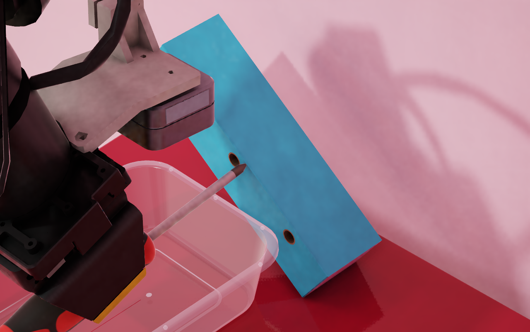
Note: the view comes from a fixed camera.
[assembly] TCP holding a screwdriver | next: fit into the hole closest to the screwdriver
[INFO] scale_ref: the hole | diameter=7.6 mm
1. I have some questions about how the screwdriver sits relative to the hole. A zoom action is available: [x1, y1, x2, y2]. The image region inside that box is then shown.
[190, 120, 290, 220]
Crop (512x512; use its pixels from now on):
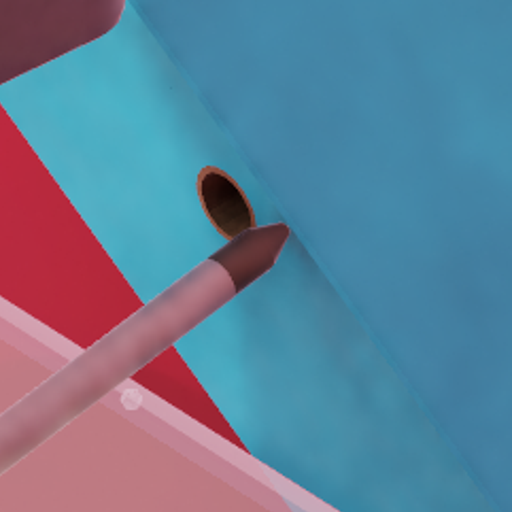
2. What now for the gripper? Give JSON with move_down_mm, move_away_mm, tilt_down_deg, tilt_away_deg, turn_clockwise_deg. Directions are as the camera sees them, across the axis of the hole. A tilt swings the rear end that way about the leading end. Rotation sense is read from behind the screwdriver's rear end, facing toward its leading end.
{"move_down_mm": -5.0, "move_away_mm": 9.1, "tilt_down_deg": -5, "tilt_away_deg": -5, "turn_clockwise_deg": 0}
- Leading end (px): [286, 227]
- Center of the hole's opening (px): [226, 206]
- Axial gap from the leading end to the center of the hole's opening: 1 mm
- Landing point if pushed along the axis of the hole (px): [290, 225]
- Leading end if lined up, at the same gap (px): [222, 208]
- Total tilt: 7°
